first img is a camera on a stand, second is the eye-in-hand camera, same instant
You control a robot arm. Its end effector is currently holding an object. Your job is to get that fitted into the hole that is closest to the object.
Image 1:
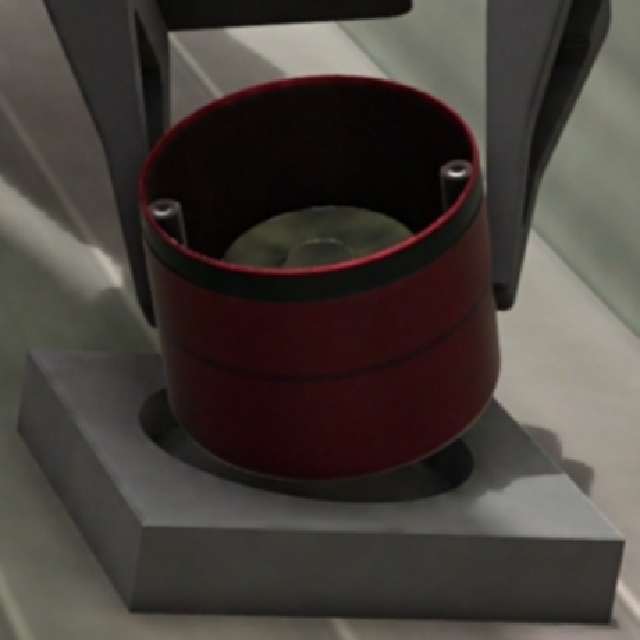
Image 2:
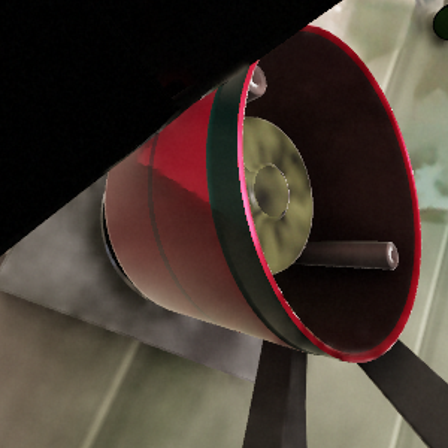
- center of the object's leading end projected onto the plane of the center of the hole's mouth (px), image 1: (323, 443)
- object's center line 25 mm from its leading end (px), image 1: (321, 277)
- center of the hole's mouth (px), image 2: (198, 213)
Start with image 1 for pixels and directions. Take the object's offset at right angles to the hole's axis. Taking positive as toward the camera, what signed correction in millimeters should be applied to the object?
-1 mm
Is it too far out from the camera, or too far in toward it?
Too far in toward the camera, 1 mm.
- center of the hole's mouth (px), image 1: (305, 437)
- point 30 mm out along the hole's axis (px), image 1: (328, 296)
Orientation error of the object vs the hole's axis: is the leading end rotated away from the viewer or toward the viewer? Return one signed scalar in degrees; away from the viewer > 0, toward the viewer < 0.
20
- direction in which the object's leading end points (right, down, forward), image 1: [0.16, 0.79, 0.59]
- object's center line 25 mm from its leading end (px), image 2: (260, 192)
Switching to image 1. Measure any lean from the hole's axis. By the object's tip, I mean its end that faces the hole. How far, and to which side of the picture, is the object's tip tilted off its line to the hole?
13° to the right
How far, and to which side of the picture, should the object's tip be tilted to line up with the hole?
13° to the left
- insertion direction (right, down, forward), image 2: [-0.26, 0.14, 0.95]
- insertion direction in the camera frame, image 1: [-0.12, 0.94, 0.33]
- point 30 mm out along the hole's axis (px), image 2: (223, 213)
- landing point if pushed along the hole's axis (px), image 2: (193, 203)
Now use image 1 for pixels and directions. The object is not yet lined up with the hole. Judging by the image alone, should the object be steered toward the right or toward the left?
Toward the left
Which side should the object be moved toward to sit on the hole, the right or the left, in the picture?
left
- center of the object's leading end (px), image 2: (203, 202)
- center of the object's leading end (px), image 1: (334, 378)
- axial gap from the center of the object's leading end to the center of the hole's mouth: 14 mm
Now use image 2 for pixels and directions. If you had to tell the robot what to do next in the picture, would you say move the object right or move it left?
I'd say move it right.
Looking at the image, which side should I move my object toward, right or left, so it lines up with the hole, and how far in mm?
Right, 2 mm
